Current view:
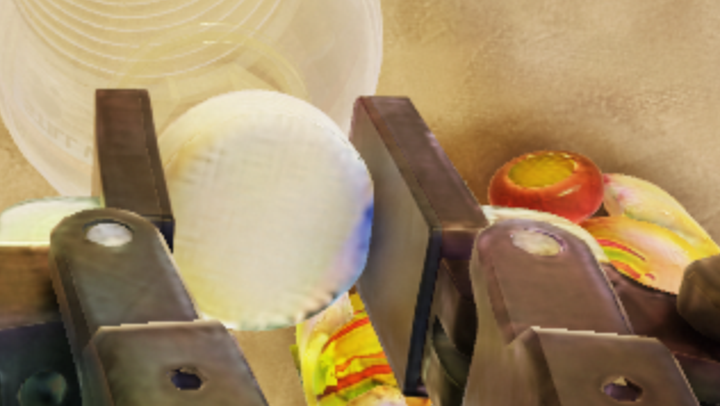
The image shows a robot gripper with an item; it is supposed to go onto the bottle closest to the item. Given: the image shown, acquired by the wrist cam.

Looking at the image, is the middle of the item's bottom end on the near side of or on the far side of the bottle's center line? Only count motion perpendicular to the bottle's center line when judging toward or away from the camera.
far side
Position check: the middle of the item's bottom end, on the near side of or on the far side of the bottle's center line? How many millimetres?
1.9 mm to the far side
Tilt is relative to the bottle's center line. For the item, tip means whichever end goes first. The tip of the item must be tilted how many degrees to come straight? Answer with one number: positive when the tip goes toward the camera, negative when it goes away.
+9°
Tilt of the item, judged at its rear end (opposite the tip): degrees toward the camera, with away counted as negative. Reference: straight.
9°
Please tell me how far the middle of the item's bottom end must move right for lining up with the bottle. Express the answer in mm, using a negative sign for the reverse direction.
-2.4
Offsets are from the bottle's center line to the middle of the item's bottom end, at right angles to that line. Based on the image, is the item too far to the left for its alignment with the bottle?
No
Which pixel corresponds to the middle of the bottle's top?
(218, 164)
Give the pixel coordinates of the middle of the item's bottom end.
(248, 199)
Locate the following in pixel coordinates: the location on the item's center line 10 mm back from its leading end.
(261, 225)
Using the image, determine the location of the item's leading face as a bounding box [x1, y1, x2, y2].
[135, 89, 361, 304]
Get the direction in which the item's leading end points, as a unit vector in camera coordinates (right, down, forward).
[0.01, -0.29, 0.96]
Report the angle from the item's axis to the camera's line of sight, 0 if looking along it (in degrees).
21
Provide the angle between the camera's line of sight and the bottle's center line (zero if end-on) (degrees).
27
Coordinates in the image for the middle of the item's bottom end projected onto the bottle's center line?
(226, 192)
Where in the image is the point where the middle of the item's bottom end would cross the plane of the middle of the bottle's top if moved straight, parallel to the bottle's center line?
(239, 170)
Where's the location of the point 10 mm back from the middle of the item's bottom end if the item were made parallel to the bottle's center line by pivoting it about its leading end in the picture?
(261, 237)
